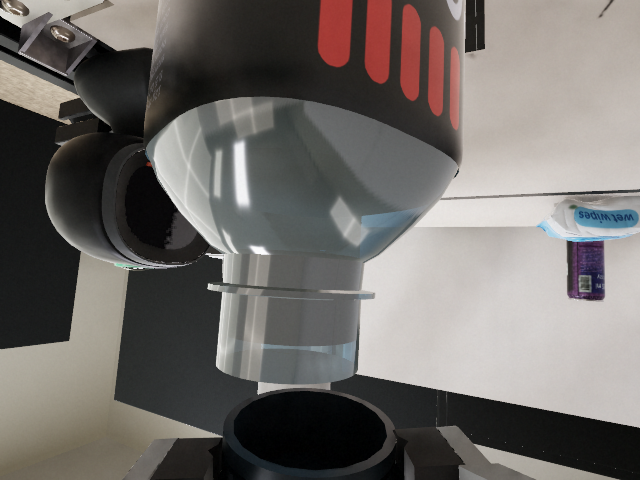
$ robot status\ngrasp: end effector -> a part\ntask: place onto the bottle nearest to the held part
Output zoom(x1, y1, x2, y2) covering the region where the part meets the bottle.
zoom(170, 170, 480, 480)
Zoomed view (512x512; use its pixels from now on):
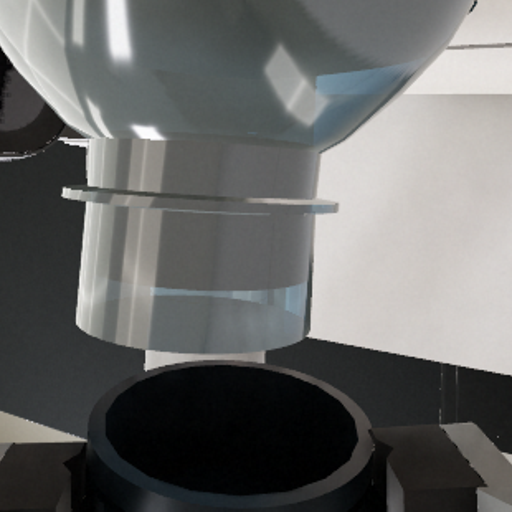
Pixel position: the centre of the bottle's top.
(194, 319)
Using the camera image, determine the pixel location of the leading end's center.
(232, 415)
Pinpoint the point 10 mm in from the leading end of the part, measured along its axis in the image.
(227, 487)
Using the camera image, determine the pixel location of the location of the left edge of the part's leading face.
(91, 409)
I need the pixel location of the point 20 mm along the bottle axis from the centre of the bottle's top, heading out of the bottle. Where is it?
(184, 468)
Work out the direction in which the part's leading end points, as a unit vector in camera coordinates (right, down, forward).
[0.06, -1.00, 0.00]
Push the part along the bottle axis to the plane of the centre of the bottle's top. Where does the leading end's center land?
(237, 321)
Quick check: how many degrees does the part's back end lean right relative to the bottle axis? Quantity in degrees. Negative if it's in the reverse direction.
0
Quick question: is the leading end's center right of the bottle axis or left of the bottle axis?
right
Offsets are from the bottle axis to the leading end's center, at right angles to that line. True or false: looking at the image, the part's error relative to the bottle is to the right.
True
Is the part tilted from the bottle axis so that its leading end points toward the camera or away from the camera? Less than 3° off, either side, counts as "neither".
toward
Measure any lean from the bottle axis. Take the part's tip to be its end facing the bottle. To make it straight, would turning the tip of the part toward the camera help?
No
